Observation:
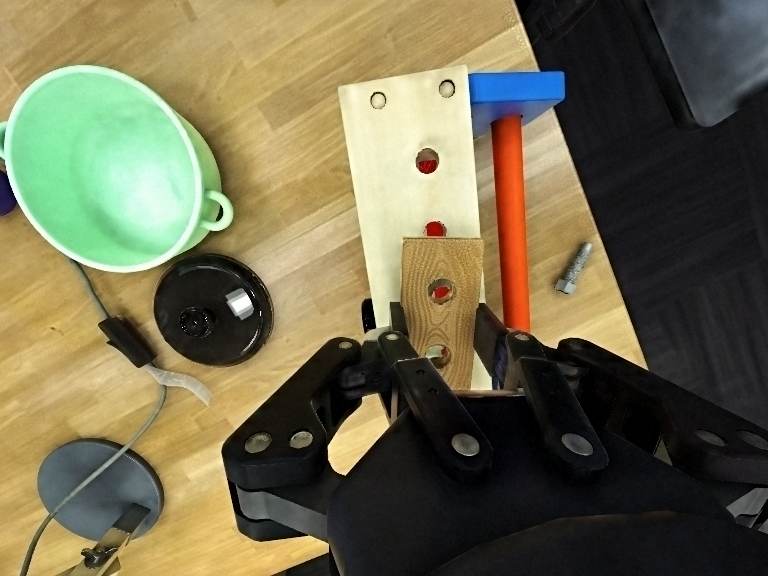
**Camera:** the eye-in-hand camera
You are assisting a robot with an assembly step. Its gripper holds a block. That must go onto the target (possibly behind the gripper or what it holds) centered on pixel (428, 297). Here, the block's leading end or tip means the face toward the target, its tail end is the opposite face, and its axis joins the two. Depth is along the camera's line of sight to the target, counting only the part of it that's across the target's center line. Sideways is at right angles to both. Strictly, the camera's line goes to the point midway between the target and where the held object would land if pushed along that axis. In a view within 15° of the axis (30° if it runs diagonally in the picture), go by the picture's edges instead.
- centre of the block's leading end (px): (435, 317)
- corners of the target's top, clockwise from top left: (336, 85), (468, 62), (498, 460), (399, 471)
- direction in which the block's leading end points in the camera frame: [-0.02, -0.25, 0.97]
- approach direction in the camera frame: [0.02, -0.22, 0.98]
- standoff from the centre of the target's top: 23.1 mm
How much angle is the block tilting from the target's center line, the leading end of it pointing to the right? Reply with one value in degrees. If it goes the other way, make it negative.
-1
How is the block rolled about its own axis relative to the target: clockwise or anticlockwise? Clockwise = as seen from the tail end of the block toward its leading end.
clockwise
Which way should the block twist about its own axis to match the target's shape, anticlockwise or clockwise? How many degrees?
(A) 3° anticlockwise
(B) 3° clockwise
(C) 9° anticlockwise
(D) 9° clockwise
C
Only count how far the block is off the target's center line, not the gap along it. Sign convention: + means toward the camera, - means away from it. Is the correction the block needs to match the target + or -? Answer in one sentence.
The correction is +.
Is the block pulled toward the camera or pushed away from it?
pushed
